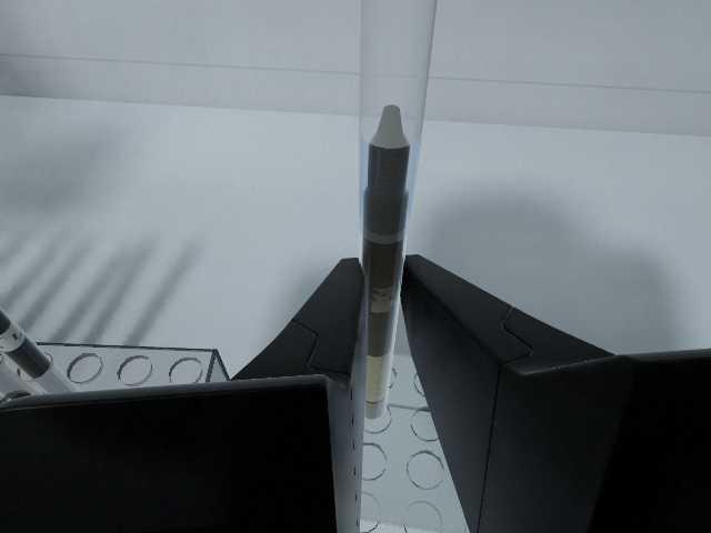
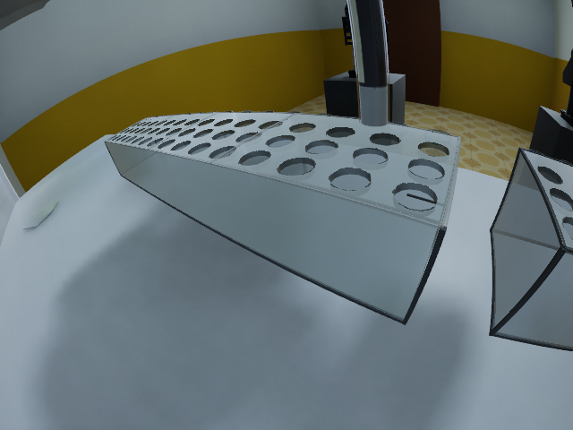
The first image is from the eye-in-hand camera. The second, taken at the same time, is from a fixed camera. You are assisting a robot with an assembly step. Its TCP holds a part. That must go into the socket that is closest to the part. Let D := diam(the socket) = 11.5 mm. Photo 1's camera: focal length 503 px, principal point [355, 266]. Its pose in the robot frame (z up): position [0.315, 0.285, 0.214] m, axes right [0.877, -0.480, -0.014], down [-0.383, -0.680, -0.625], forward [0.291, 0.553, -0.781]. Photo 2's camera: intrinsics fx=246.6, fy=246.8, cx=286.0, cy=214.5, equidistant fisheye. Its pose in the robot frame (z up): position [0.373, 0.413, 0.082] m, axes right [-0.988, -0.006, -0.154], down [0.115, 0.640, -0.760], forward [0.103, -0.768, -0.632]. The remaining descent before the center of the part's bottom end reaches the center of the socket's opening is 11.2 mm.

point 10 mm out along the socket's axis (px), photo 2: [370, 127]
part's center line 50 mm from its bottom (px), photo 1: [377, 324]

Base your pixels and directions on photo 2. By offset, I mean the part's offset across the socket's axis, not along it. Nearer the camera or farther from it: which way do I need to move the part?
Nearer the camera.

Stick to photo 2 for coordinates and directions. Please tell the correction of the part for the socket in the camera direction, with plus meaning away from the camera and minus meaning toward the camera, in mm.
-1 mm
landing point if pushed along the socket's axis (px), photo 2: [373, 154]
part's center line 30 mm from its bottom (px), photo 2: [367, 24]
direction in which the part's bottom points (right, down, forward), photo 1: [0.00, 0.63, 0.78]
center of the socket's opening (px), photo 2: [370, 155]

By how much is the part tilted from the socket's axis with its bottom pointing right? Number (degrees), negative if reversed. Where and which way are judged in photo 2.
1
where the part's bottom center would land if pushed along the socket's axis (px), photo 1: [371, 420]
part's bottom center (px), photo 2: [374, 122]
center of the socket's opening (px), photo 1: [374, 415]
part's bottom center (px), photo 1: [372, 406]
